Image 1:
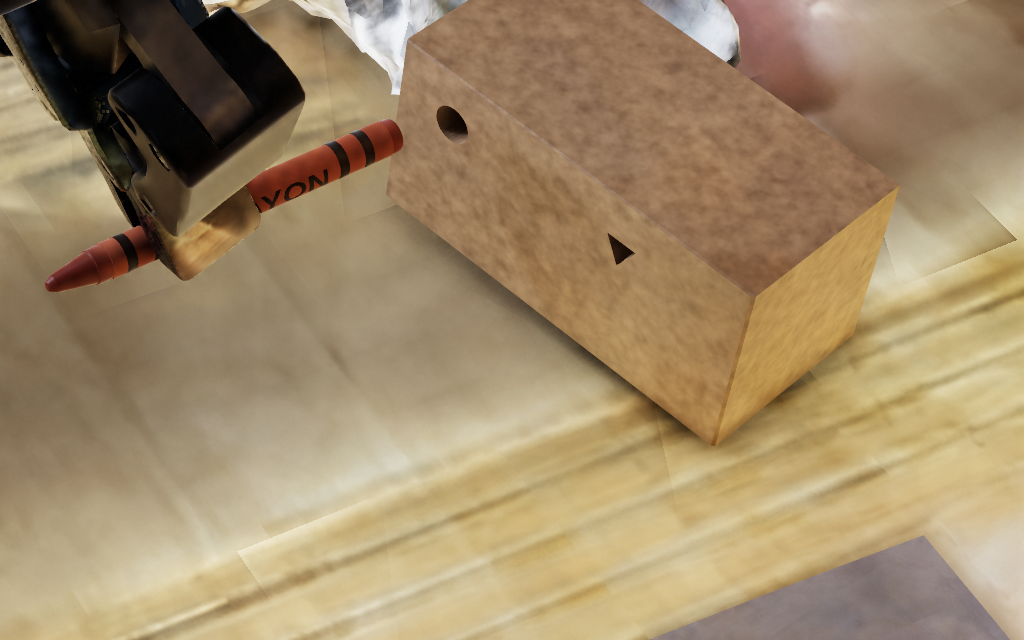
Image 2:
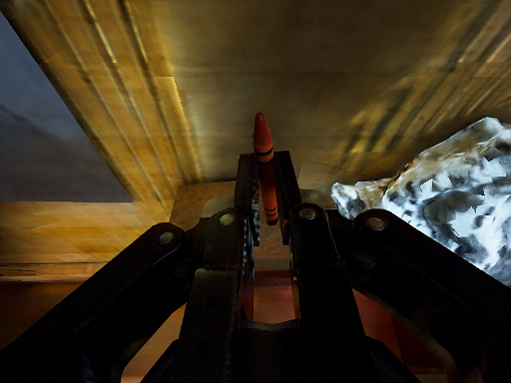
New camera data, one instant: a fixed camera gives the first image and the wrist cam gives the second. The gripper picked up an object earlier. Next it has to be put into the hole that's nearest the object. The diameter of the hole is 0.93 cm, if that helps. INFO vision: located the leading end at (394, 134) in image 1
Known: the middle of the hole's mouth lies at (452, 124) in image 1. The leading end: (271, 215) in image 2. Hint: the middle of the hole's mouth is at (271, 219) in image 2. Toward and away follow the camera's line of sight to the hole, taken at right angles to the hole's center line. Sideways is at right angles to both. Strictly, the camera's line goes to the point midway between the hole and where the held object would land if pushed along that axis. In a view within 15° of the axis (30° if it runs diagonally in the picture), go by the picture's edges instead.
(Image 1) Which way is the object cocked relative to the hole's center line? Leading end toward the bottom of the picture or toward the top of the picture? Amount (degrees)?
Down, 9°

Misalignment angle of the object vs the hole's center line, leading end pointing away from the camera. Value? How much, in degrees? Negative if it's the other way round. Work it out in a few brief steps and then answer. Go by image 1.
If it were straight, the object would be seen about 56° from end-on
It's seen about 62° from end-on
Its tail end leans 62 - 56 = 6° further from the camera, so its leading end points nearer to the camera
Answer: -6
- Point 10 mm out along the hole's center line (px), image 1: (420, 146)
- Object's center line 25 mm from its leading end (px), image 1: (297, 176)
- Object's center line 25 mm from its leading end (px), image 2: (269, 196)
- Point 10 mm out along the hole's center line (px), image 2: (268, 213)
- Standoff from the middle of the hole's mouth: 14.9 mm
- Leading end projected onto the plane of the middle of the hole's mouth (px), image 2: (276, 224)
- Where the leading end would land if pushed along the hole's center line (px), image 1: (442, 102)
